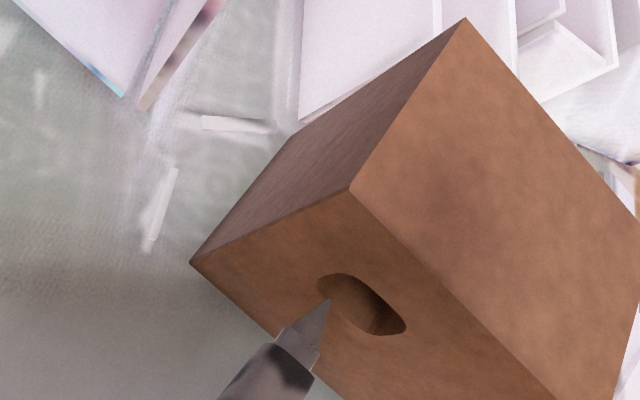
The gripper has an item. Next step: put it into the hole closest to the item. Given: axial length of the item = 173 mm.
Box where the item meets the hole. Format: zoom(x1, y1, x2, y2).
zoom(170, 150, 420, 400)
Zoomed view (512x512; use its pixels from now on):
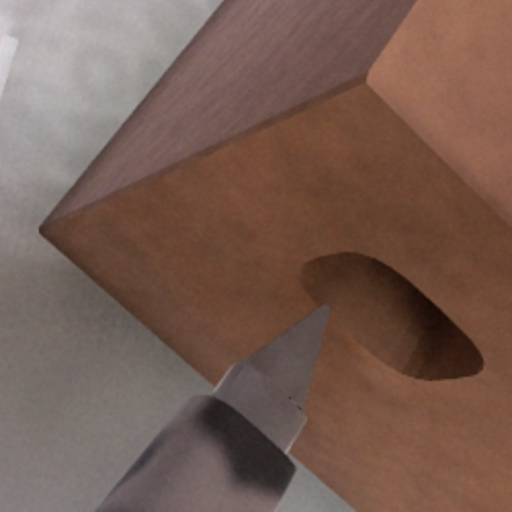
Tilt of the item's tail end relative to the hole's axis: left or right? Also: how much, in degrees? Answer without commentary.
1° left
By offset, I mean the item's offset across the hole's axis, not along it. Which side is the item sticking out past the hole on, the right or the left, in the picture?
left
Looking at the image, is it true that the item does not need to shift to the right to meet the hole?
No
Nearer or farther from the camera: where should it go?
nearer
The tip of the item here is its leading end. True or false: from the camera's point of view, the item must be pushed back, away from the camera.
False
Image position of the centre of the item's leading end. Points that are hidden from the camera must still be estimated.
(326, 305)
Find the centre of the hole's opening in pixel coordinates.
(388, 319)
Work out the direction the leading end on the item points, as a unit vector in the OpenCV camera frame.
[0.52, -0.68, 0.51]
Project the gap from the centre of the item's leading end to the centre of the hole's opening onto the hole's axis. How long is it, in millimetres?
1.1 mm
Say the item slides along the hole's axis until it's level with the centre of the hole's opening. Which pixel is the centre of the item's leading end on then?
(332, 297)
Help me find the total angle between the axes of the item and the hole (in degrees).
2
